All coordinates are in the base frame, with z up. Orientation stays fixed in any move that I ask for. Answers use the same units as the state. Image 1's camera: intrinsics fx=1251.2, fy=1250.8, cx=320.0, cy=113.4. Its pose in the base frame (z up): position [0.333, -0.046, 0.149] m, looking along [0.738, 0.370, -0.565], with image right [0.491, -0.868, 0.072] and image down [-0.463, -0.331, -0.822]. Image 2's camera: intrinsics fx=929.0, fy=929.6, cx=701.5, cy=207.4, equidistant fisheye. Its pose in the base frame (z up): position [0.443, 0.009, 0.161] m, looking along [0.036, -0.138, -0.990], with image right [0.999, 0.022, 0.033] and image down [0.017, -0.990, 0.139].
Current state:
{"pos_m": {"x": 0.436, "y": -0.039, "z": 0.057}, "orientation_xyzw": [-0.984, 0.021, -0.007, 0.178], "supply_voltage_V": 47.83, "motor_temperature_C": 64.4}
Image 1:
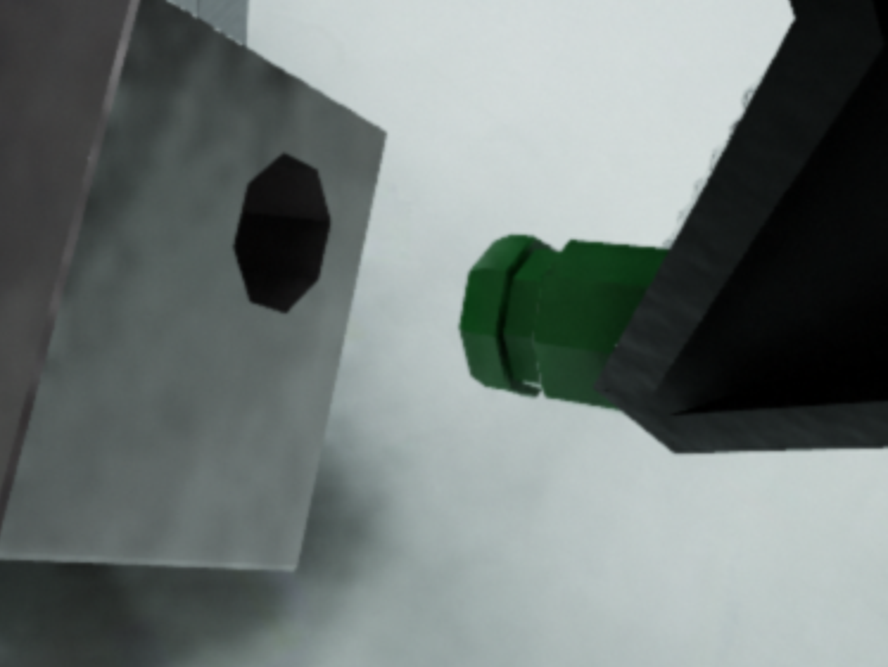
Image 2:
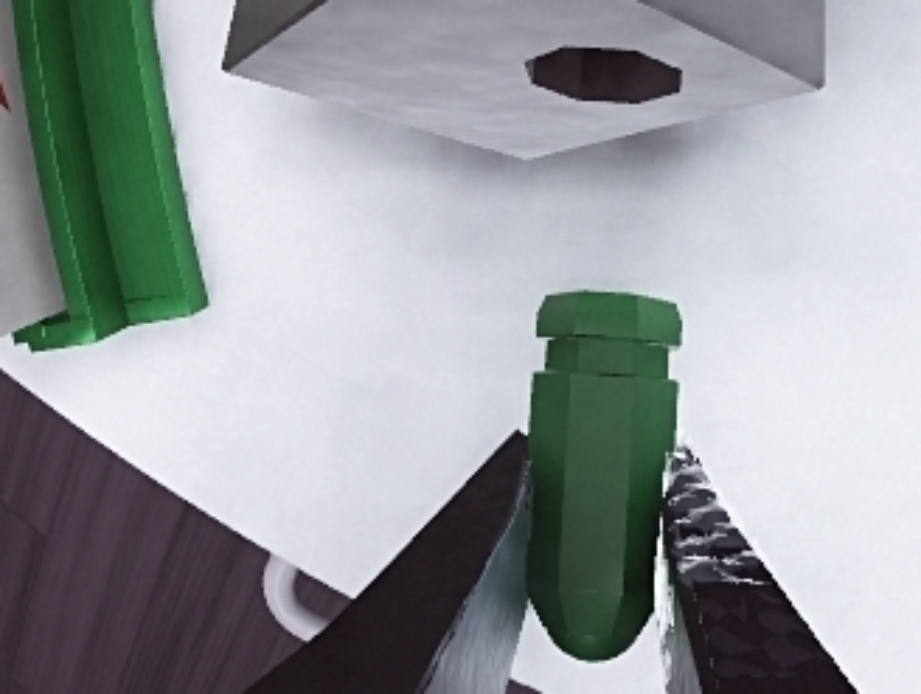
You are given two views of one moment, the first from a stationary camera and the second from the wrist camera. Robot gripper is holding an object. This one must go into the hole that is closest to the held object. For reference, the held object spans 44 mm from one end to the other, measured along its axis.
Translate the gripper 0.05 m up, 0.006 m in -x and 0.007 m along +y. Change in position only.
{"x": -0.006, "y": 0.007, "z": 0.050}
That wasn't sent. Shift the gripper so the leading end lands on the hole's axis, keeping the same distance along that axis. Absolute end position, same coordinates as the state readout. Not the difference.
{"x": 0.434, "y": -0.036, "z": 0.066}
